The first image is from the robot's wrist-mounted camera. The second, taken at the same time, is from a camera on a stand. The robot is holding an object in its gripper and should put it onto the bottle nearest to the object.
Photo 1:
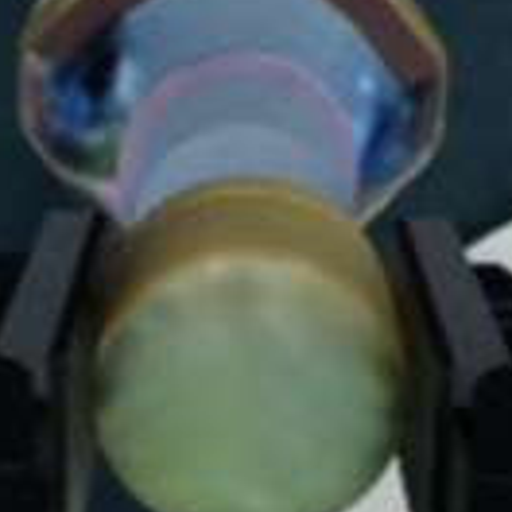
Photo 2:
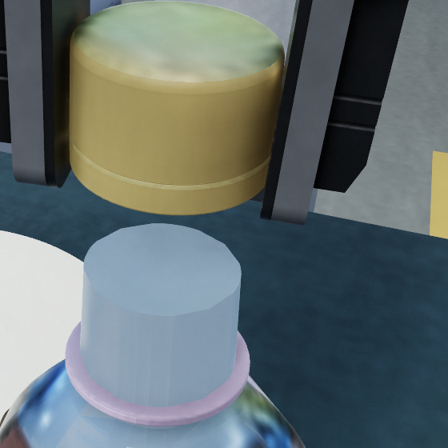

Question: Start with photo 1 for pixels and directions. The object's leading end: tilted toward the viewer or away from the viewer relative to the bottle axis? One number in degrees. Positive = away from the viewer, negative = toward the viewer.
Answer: 1.0
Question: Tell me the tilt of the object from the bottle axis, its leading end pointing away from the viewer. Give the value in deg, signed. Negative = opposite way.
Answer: 1.0
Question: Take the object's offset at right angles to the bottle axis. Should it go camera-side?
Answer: Yes.
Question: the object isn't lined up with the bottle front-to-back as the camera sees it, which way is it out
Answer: back, away from the camera
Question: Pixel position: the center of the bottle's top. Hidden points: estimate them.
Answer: (241, 225)
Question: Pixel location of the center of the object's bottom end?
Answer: (246, 309)
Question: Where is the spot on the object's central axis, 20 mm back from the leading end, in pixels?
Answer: (248, 397)
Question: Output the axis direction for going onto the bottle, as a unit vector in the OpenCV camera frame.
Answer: [-0.01, -0.21, 0.98]
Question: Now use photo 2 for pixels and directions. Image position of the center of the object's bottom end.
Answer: (169, 161)
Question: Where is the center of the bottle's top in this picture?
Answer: (162, 266)
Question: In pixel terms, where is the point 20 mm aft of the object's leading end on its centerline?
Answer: (179, 42)
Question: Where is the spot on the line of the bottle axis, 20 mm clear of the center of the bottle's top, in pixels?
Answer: (169, 163)
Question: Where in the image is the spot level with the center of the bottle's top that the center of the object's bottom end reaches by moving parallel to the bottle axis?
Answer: (163, 259)
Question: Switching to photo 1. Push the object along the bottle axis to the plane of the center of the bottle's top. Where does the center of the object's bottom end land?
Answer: (243, 241)
